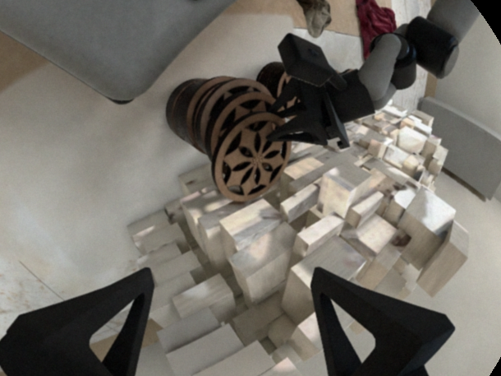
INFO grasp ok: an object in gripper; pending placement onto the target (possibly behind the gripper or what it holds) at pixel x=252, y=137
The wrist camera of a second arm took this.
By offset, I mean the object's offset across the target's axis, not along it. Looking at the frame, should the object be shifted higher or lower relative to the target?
Higher
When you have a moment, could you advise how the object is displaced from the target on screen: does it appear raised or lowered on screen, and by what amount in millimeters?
Lowered, 24 mm
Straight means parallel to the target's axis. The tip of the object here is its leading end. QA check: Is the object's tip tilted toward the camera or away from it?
The tip is tilted 1.7° toward the camera.
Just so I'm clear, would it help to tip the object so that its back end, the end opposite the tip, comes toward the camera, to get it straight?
Yes
